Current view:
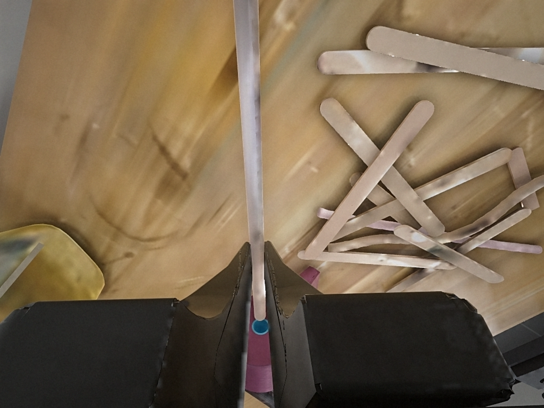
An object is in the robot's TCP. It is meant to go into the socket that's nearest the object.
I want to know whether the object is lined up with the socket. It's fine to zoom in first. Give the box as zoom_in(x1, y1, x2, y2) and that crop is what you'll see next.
zoom_in(210, 270, 310, 370)
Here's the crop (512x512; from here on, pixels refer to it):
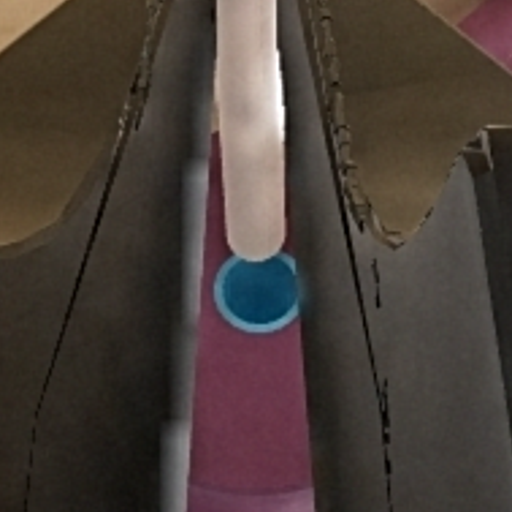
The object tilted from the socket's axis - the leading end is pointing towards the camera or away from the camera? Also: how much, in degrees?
2° away
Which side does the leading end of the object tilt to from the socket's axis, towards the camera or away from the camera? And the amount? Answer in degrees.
2° away
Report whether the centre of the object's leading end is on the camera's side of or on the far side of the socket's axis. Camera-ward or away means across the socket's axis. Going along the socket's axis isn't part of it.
Far side
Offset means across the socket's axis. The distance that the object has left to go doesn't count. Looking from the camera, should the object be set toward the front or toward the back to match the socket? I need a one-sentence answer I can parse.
It should be set toward the front.
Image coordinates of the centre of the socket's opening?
[260, 288]
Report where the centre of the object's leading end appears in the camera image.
[256, 235]
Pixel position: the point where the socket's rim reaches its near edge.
[260, 324]
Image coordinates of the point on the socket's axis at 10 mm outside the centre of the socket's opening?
[259, 239]
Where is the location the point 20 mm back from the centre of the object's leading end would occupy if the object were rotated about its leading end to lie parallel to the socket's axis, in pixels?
[254, 132]
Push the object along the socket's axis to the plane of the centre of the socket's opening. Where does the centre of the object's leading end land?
[256, 249]
